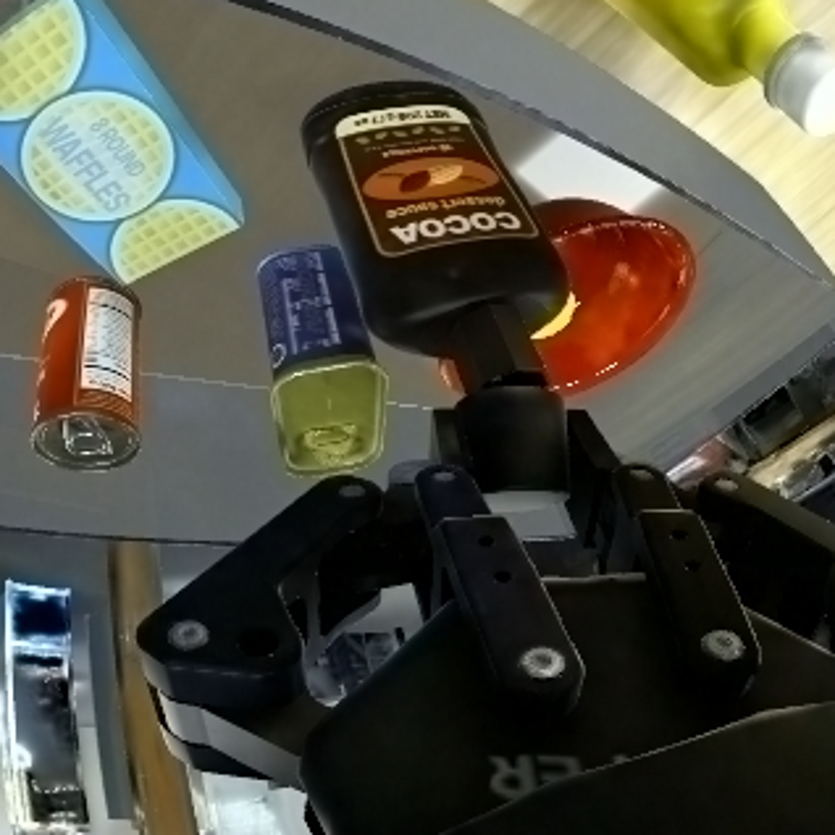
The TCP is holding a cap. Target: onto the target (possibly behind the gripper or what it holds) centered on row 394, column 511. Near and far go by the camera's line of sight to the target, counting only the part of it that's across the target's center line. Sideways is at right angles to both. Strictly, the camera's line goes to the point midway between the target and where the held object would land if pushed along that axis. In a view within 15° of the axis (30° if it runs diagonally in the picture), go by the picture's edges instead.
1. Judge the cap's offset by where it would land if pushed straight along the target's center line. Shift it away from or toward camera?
Away
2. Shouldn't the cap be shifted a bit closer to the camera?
No
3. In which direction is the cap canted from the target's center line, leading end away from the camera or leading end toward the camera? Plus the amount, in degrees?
Toward, 6.6 degrees
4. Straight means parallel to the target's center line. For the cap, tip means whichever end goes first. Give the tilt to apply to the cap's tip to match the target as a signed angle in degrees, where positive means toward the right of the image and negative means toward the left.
-17.9°
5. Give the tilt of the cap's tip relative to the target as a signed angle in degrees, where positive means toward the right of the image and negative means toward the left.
+17.9°
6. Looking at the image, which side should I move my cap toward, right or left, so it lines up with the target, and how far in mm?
Right, 2 mm
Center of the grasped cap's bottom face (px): x=509, y=405
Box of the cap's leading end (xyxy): [454, 384, 565, 423]
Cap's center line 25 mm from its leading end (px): x=513, y=497
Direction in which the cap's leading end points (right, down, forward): [0.03, -0.91, 0.41]
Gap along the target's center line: 6 mm
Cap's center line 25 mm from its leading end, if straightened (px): x=541, y=487
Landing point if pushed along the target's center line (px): x=502, y=387
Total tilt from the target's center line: 19.1 degrees
